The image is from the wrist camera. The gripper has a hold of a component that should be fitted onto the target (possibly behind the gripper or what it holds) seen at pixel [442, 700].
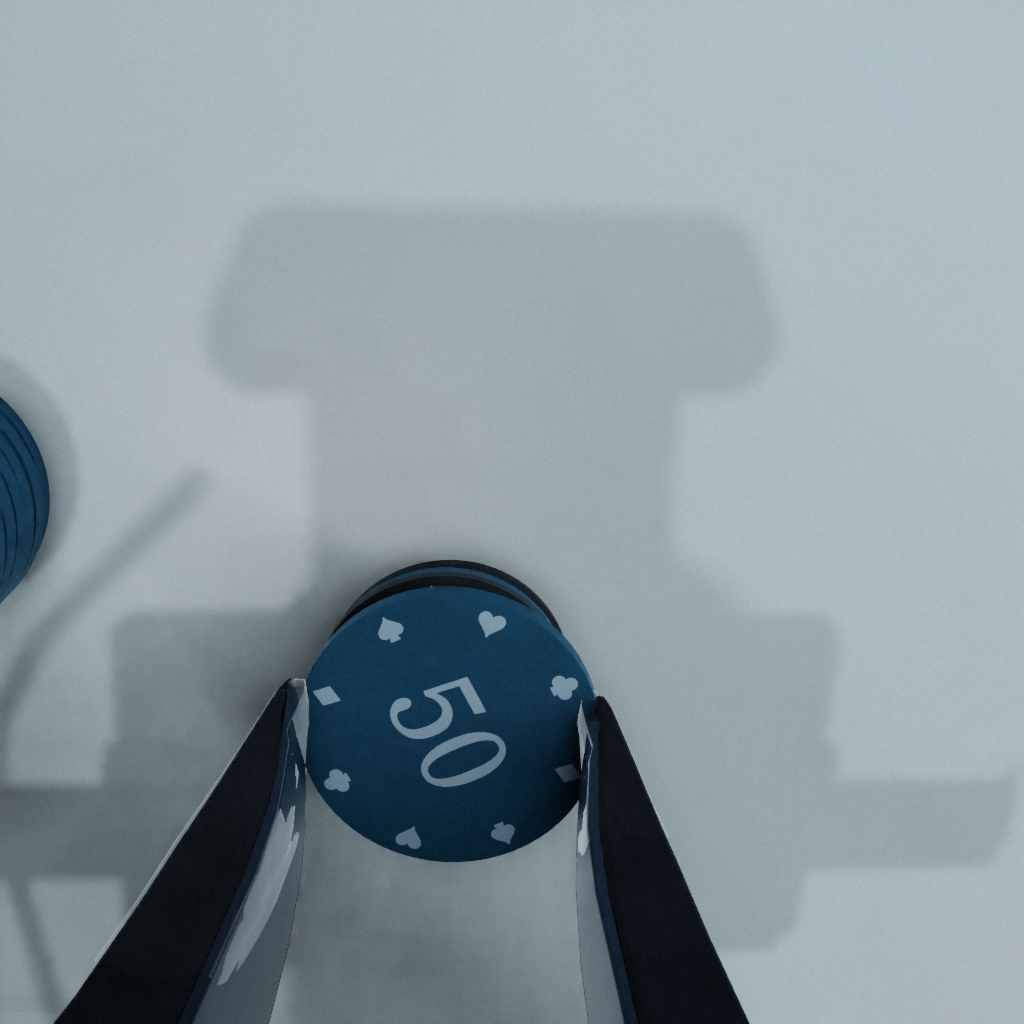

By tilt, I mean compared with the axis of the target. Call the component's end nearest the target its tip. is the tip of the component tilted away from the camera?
no

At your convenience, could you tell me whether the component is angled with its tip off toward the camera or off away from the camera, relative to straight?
Toward

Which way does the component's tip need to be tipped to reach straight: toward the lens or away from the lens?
Away from the lens, by 5.1°.

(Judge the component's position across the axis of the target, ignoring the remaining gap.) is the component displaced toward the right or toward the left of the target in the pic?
toward the right

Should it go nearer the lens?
No

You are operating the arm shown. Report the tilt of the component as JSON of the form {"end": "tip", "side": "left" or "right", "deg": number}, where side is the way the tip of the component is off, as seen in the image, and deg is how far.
{"end": "tip", "side": "right", "deg": 4.7}
